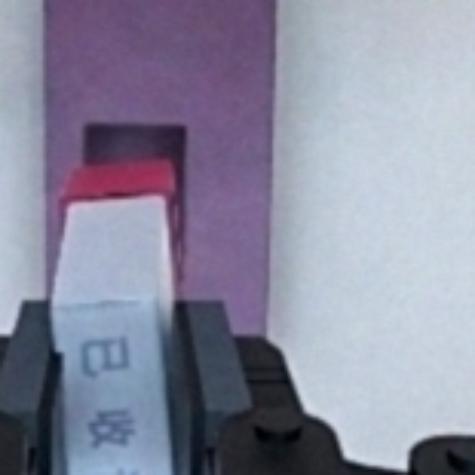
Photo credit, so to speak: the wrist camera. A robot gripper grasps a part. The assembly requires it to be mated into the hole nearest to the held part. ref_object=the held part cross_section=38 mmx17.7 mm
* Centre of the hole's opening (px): [134, 218]
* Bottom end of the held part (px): [130, 269]
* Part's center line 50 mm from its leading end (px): [120, 382]
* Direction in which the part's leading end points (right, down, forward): [-0.04, -0.17, 0.99]
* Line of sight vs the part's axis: 17°

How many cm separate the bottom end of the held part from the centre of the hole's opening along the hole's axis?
Hard to tell from nearly end-on: probably 4.40 to 7.10 cm. A look from the side would settle it.
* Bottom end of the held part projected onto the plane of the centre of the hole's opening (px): [134, 188]

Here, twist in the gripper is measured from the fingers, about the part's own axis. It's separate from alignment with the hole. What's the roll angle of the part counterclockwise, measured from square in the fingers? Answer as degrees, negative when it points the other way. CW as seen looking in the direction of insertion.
6

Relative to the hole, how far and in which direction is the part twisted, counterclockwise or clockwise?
It's twisted 6° counterclockwise.

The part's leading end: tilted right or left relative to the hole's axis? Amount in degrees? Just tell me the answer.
Right, 1°

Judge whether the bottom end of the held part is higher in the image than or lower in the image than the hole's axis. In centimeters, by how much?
Higher, 0.71 cm

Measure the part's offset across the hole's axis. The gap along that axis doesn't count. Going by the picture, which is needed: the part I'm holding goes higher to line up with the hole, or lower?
lower

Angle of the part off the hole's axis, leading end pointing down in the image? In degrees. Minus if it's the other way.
0
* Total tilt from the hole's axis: 1°
